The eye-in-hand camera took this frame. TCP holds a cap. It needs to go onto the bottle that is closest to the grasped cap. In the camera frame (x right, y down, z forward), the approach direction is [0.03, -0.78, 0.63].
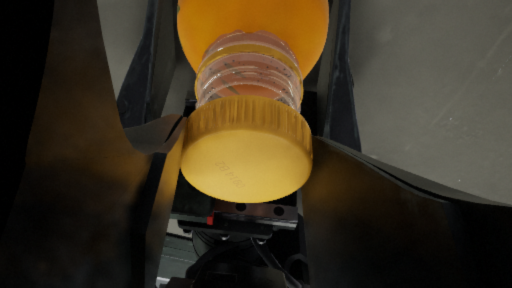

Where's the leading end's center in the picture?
(247, 139)

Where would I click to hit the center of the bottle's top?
(247, 118)

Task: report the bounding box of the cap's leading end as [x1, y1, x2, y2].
[182, 94, 311, 175]

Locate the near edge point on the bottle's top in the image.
(249, 80)

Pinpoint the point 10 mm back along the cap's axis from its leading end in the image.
(245, 165)

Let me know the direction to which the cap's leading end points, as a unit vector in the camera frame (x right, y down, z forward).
[0.02, -0.79, 0.62]

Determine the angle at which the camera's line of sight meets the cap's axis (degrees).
51

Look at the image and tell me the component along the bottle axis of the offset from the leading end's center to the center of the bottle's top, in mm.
14.1

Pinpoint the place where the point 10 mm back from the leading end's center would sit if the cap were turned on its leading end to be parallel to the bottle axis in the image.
(245, 165)

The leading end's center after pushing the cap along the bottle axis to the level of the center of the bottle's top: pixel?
(248, 107)

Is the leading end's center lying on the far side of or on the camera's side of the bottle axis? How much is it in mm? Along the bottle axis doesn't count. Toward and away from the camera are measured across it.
5.2 mm to the camera's side

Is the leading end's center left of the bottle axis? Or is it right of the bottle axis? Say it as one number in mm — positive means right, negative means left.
0.2
